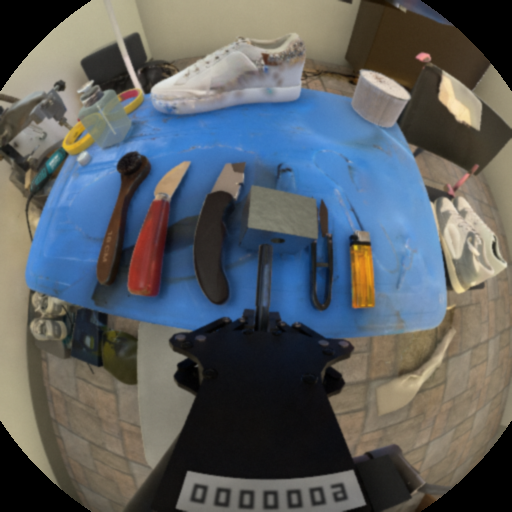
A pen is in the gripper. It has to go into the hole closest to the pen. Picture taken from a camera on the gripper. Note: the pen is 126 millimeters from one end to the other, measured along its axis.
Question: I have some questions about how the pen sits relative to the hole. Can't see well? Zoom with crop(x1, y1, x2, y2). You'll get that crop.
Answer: crop(220, 210, 320, 310)
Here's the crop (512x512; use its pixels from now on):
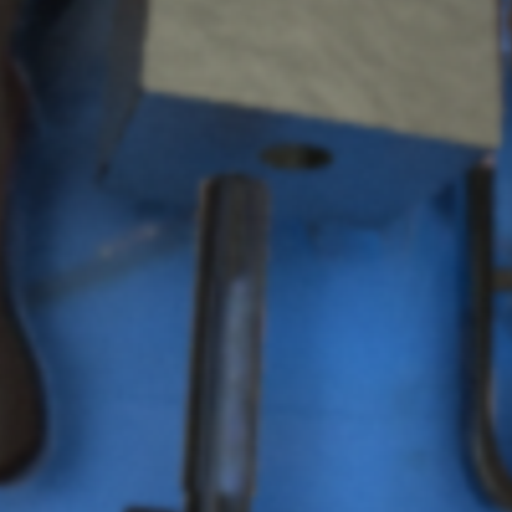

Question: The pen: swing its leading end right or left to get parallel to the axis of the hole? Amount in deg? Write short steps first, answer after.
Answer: Leading end at [235, 180]
30 mm back along its center line: [223, 367]
If it were straight, that would be at [223, 367]
The difference has a component of 0.6 px left
At about 6.62 px/mm, that's 0.6 / 6.62 = 0.1 mm
Its back end leans asin(0.1 / 30) = 0° that way
So: 0 degrees
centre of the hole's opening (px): [296, 157]
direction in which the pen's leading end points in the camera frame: [0.08, -0.96, 0.28]
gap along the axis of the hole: 5.5 mm
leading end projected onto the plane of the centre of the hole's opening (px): [237, 148]
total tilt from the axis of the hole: 0 degrees
